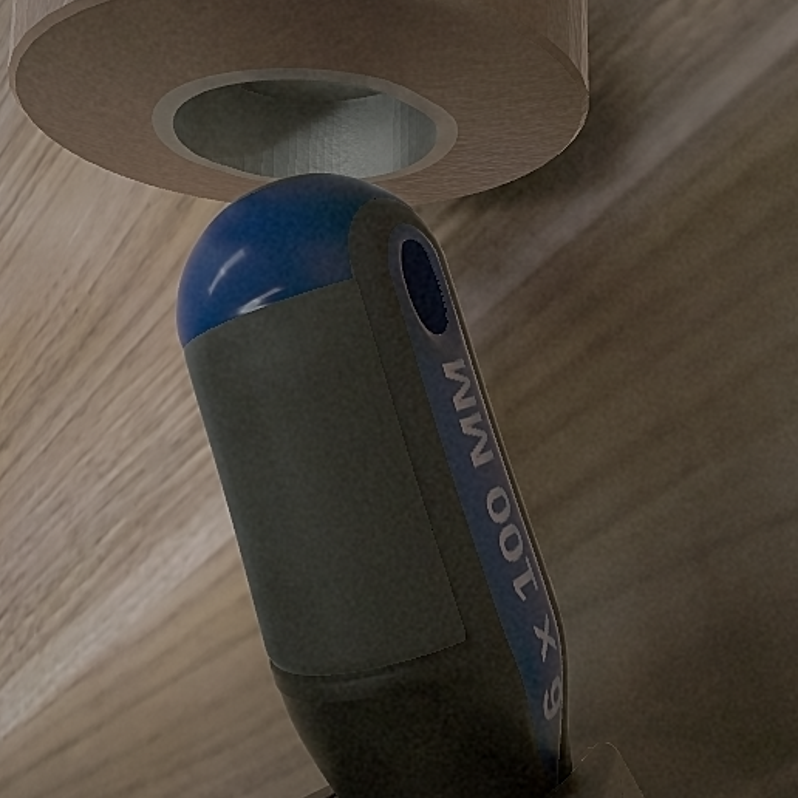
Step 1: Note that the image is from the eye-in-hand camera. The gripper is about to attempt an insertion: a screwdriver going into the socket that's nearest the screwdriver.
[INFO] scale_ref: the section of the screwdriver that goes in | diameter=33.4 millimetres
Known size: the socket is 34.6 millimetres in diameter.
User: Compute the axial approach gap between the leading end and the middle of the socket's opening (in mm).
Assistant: 8.6
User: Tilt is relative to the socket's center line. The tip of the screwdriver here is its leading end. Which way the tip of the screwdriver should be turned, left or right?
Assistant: It should be turned to the right.
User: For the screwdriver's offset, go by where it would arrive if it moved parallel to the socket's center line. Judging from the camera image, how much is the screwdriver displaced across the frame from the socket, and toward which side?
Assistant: 3.1 mm toward the left
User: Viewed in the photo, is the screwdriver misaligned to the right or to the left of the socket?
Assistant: Left
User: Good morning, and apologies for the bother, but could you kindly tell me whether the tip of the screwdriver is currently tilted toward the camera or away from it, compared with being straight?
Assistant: Away
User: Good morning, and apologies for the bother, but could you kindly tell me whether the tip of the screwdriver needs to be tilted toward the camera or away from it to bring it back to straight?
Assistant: Toward
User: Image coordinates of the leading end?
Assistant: (281, 193)
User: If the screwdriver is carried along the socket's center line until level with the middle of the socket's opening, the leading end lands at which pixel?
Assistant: (283, 127)
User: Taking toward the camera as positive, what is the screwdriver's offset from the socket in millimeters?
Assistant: 3.7 mm
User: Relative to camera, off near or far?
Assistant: Near
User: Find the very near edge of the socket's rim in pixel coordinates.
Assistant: (311, 79)
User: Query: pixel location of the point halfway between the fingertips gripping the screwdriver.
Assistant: (507, 772)
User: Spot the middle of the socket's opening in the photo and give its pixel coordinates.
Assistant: (306, 139)
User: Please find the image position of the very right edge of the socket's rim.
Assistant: (435, 146)
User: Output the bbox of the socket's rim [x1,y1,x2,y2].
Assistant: [173, 79, 437, 180]
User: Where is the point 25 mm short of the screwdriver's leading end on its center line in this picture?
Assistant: (338, 383)
